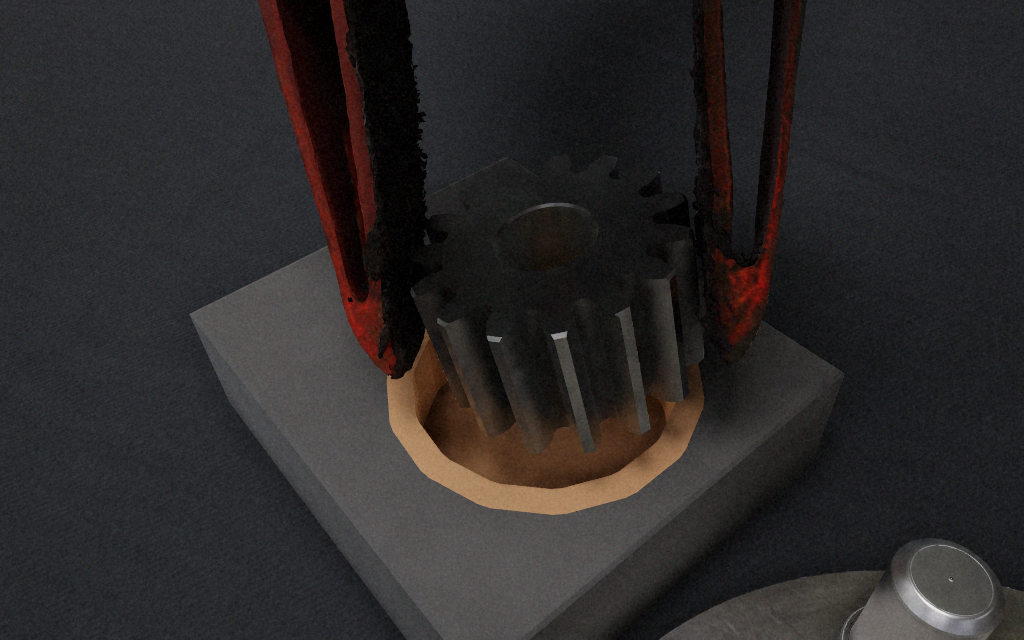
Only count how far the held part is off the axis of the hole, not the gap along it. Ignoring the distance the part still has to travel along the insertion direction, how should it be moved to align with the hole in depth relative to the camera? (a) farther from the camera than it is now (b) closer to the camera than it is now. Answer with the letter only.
a
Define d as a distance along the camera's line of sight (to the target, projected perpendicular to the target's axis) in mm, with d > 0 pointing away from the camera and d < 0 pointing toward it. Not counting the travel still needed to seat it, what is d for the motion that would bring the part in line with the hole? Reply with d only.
3.6
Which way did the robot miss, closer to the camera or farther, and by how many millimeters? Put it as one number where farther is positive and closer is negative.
-3.6 mm
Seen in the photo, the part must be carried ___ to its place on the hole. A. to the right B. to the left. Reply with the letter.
B
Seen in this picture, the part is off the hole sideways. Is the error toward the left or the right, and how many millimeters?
Toward the right, 5.4 mm
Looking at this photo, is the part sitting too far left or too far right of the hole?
It's sitting too far right.
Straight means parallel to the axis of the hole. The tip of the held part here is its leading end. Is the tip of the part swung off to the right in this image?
Yes.
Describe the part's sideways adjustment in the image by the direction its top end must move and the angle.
Right, 10°
